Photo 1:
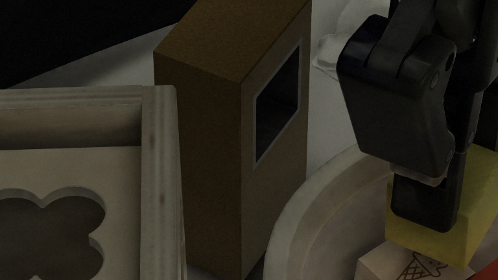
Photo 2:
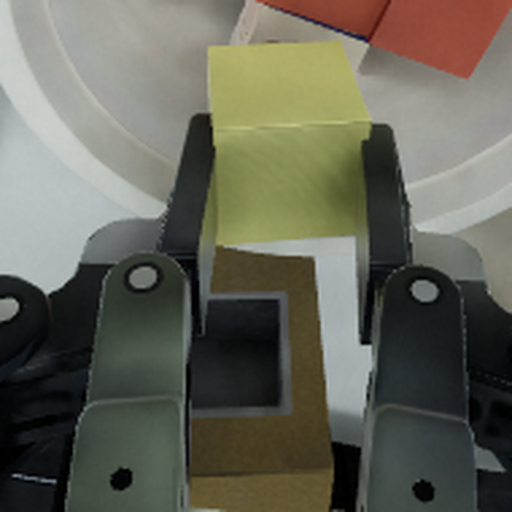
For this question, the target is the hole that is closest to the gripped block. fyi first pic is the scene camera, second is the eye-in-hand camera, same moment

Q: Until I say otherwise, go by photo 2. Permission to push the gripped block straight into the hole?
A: Not yet. Twist the gripped block 5° clockwise, as seen from its back end. Shift the gripped block 13.9 mm left and 0.9 mm to the far side. Then slide it straight in.
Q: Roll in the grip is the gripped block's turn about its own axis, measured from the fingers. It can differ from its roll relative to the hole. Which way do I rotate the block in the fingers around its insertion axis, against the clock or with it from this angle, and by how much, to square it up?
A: With the clock, 10°
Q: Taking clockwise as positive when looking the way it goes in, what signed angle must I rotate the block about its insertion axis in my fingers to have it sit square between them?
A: 10°
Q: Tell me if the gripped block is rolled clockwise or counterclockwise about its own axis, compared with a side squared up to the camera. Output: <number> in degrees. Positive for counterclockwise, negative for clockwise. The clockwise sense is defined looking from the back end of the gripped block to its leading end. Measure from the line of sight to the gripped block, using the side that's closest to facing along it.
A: 9
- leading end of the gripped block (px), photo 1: [404, 181]
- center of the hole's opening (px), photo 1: [277, 103]
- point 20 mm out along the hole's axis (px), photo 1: [327, 122]
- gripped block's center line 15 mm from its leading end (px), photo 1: [444, 197]
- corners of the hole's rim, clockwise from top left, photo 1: [299, 44], [297, 109], [255, 163], [256, 98]
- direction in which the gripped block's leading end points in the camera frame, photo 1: [-0.88, -0.35, 0.34]
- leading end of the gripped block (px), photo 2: [279, 191]
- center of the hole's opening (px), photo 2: [220, 350]
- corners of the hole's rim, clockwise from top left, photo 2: [165, 300], [279, 298], [282, 406], [151, 410]
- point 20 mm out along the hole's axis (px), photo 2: [219, 298]
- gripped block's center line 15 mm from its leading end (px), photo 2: [281, 138]
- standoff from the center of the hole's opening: 56.6 mm
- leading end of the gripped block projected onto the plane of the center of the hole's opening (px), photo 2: [273, 351]
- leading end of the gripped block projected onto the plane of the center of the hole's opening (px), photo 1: [258, 125]
